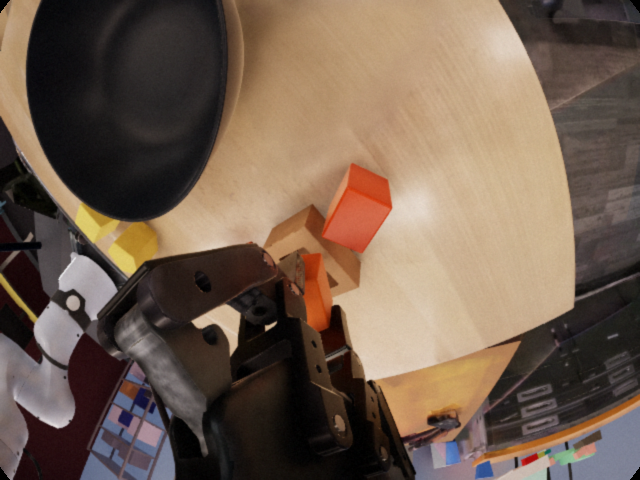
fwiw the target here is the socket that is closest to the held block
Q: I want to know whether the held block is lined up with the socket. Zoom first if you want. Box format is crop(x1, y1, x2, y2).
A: crop(220, 180, 390, 350)
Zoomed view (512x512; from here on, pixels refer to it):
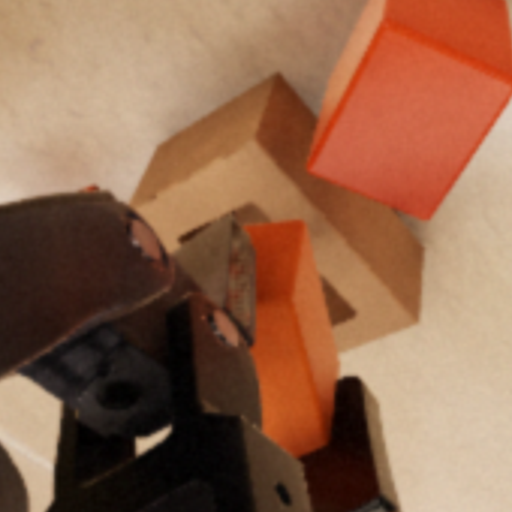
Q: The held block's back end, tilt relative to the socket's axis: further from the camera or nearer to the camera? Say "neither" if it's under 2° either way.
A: nearer
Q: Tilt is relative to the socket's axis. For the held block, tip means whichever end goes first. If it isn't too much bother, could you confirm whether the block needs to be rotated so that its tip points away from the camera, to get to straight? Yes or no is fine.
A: No
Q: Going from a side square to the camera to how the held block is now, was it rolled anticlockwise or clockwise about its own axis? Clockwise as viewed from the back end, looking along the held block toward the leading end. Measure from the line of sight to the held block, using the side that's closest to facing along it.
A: anticlockwise
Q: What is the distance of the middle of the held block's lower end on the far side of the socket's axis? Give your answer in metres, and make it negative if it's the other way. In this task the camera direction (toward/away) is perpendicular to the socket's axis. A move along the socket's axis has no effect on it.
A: -0.016
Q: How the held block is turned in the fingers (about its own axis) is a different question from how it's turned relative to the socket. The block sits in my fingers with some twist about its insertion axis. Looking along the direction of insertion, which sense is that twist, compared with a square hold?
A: Clockwise
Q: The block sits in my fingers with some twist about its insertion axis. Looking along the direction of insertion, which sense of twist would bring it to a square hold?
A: Counterclockwise
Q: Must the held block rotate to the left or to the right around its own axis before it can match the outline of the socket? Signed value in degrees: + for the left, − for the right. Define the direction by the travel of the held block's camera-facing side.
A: 24
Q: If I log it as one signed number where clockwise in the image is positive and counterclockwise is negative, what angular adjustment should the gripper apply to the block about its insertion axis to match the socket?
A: -24°
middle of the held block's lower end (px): (278, 300)
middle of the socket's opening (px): (269, 279)
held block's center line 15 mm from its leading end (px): (268, 345)
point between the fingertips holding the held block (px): (269, 329)
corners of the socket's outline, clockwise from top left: (175, 239), (251, 199), (360, 316), (284, 346)
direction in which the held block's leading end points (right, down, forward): [0.10, -0.44, 0.89]
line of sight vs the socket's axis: 46°
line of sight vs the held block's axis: 36°
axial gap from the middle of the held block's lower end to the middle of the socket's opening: 0.020 m
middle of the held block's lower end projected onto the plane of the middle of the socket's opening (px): (294, 234)
